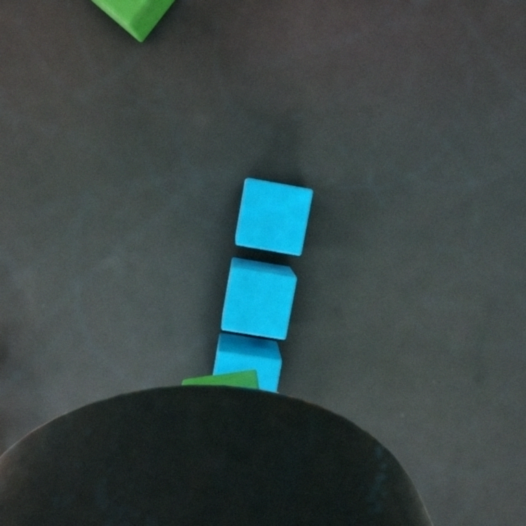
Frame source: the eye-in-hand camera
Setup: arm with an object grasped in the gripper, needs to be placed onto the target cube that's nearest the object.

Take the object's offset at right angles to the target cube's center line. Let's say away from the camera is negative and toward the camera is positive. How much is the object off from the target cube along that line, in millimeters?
+2.6 mm
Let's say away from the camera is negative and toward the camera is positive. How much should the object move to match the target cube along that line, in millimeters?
-2.6 mm
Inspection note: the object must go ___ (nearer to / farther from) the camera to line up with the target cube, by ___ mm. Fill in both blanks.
Farther from, 2.6 mm
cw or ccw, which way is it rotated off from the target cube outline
ccw
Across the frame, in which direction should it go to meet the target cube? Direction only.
right
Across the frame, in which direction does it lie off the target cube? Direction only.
left
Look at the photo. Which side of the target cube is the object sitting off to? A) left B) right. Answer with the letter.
A
